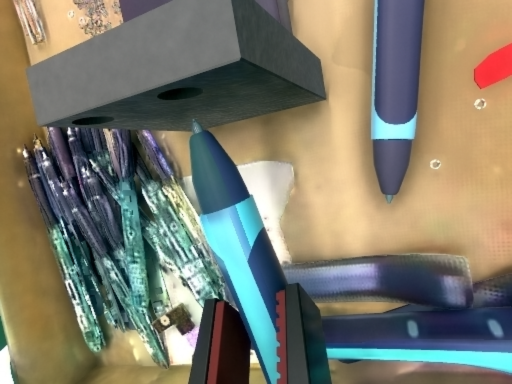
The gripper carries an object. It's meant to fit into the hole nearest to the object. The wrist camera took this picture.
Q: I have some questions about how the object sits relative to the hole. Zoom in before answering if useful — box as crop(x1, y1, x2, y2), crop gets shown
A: crop(100, 40, 280, 220)
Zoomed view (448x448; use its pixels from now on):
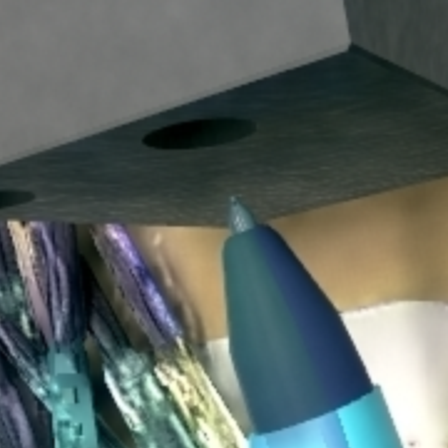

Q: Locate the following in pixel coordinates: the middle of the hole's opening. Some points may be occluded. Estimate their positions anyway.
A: (201, 134)

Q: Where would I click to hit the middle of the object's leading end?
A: (232, 197)

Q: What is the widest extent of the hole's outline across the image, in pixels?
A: 117 px

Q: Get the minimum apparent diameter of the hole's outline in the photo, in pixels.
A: 28 px

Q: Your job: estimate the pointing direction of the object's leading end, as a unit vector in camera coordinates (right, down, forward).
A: [-0.33, -0.94, -0.11]

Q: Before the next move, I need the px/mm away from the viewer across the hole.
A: 1.9

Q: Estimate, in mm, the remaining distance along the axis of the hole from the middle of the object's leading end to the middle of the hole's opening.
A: 7.3 mm

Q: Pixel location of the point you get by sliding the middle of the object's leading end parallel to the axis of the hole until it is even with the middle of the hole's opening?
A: (223, 143)

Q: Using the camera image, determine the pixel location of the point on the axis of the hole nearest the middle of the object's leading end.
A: (211, 191)

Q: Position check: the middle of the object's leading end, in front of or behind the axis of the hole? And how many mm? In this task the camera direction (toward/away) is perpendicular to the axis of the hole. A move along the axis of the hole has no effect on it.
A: Behind, 6.7 mm

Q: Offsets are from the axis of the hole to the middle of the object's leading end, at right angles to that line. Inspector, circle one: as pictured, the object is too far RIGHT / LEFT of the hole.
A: Right

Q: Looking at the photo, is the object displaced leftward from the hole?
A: No

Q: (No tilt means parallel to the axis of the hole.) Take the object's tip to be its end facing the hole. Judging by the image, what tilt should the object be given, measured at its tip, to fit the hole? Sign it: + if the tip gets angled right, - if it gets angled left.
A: 10°

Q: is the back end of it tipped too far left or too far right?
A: right
